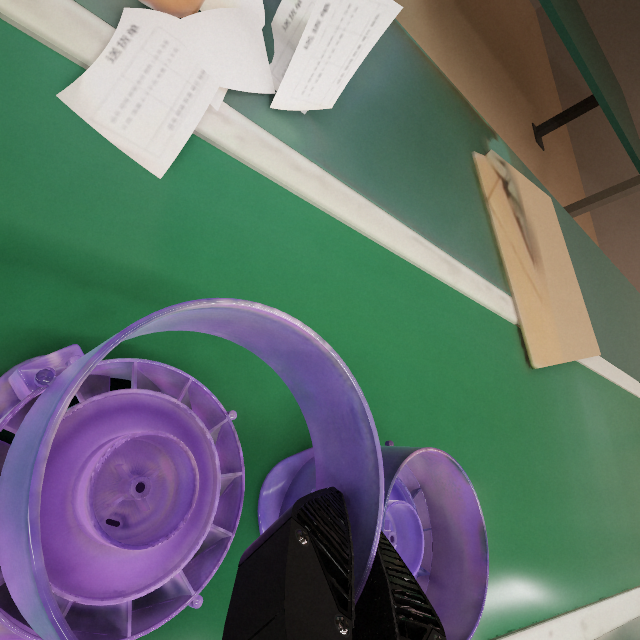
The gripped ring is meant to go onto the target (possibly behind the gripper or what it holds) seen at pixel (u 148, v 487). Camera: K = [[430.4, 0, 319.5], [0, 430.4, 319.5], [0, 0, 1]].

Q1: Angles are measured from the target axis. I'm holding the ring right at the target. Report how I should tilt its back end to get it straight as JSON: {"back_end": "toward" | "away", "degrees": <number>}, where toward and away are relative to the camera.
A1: {"back_end": "away", "degrees": 5}
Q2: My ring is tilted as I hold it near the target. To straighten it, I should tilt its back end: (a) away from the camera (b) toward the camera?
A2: a
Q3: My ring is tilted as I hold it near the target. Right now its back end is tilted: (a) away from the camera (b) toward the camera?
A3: b
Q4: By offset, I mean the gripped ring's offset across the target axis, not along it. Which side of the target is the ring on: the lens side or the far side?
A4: the far side
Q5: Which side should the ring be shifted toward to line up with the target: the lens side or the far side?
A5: the lens side
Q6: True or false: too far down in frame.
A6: False
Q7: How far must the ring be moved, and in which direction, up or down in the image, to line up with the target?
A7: 3.5 mm down
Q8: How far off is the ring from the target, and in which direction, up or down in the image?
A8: 3.5 mm up
